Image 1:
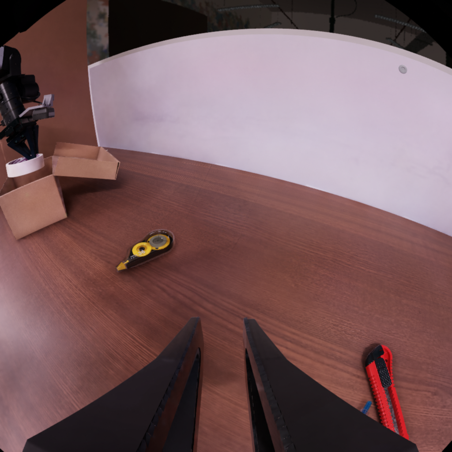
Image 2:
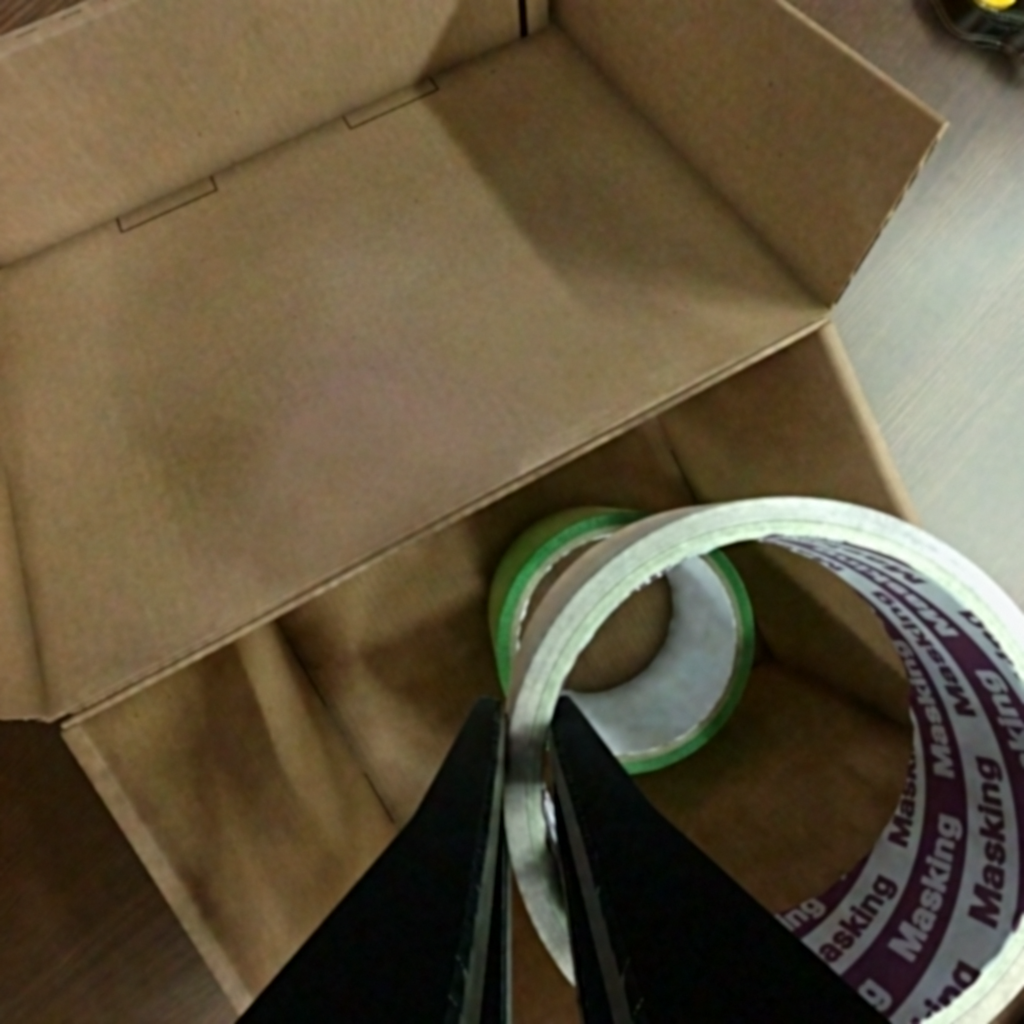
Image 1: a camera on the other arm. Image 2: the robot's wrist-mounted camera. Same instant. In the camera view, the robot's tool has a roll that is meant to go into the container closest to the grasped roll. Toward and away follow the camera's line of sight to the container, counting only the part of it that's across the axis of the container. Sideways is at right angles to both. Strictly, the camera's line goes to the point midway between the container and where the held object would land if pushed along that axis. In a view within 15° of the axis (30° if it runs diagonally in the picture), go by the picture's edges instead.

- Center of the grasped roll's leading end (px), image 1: [26, 170]
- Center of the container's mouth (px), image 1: [27, 173]
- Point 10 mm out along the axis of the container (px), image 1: [26, 169]
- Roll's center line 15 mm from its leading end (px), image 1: [24, 163]
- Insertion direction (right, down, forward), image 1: [-0.02, 0.81, 0.58]
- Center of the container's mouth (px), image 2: [599, 760]
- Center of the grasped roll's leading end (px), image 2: [723, 723]
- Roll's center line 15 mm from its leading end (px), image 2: [761, 758]
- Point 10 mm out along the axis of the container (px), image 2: [613, 787]
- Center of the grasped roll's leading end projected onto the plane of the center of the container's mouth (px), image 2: [693, 696]
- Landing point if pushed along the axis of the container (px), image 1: [27, 175]
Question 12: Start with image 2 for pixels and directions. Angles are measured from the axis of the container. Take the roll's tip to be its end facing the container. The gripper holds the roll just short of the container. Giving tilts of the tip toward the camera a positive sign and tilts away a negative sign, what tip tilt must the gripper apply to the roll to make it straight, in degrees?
+7.3°
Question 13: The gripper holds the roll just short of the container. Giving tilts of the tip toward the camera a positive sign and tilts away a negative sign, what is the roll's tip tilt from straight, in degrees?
-7.3°
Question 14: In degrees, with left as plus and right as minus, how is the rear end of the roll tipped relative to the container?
+1.8°
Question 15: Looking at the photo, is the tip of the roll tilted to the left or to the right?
To the right.
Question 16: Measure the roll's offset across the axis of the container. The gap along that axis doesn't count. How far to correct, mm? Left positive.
26.2 mm
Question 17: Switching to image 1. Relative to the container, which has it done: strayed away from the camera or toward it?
toward
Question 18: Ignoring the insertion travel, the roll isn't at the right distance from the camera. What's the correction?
Move it farther from the camera.
